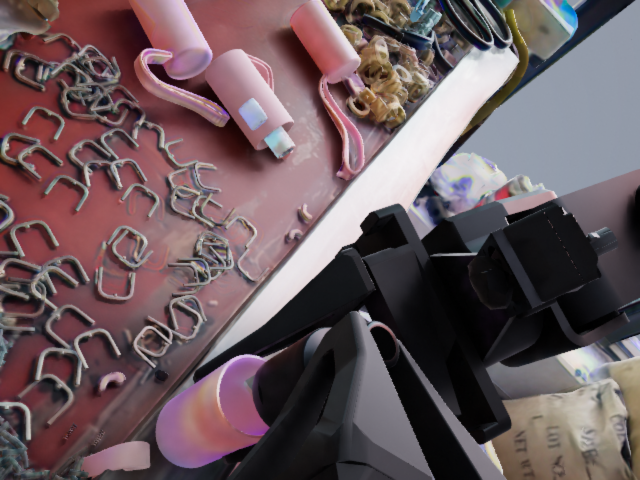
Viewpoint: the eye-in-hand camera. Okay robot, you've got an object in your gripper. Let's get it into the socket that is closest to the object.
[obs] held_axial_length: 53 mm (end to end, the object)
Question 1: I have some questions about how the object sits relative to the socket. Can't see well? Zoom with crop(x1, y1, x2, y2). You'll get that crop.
crop(200, 230, 450, 480)
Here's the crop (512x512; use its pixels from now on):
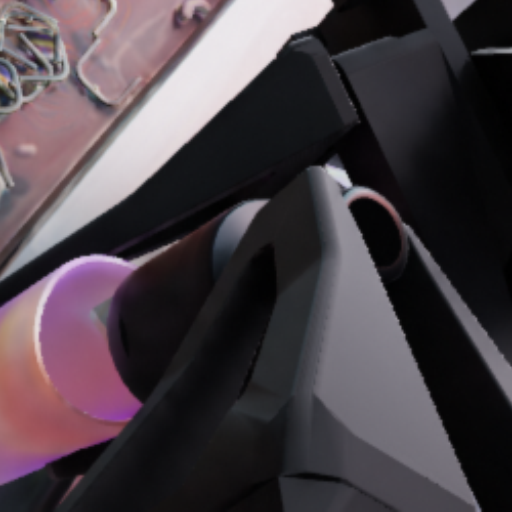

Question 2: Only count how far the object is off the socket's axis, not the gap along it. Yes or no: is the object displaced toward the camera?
No

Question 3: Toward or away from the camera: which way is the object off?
Away from the camera

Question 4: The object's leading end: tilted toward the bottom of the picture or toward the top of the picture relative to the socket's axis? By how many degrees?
Down, 1 degree

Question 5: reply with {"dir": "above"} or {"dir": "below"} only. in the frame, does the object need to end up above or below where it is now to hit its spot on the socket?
{"dir": "above"}

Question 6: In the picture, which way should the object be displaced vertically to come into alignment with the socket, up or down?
Up

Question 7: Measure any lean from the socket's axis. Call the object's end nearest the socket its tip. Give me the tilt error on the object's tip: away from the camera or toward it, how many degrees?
Toward the camera, 2°

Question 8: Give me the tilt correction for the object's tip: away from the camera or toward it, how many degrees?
Away from the camera, 2°
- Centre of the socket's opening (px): [111, 338]
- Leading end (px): [174, 340]
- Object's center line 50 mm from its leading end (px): [361, 238]
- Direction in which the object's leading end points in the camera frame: [-0.58, 0.47, 0.67]
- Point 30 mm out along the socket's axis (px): [202, 289]
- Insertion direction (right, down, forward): [-0.56, 0.45, 0.69]

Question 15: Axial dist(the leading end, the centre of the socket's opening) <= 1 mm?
No
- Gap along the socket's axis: 12.3 mm
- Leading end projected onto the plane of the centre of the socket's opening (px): [138, 358]
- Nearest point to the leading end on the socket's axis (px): [146, 320]
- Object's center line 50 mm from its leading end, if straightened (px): [357, 248]
